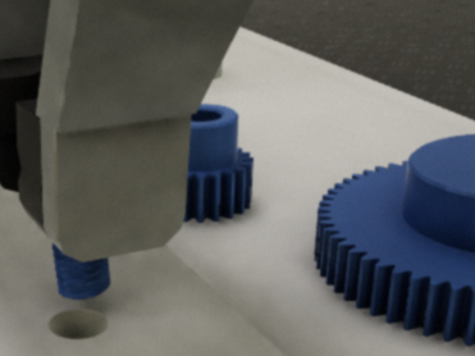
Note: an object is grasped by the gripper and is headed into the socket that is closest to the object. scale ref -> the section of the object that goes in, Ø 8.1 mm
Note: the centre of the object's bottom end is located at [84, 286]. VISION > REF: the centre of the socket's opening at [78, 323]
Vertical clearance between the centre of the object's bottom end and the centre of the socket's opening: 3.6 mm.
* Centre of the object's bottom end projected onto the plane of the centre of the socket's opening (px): [85, 306]
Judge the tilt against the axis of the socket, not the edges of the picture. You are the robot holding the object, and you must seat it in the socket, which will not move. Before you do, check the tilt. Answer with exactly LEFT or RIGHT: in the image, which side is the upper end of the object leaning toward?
LEFT
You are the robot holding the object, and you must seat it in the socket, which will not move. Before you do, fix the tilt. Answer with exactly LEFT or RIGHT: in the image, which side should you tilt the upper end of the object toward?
RIGHT
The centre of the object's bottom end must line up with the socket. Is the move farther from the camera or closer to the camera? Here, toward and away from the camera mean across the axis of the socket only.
Closer
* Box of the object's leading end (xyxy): [58, 272, 110, 299]
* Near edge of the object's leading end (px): [85, 299]
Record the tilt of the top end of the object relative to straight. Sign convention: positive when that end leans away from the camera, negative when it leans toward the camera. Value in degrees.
-3°
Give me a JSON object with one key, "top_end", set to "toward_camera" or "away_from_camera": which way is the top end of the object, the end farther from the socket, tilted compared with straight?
{"top_end": "toward_camera"}
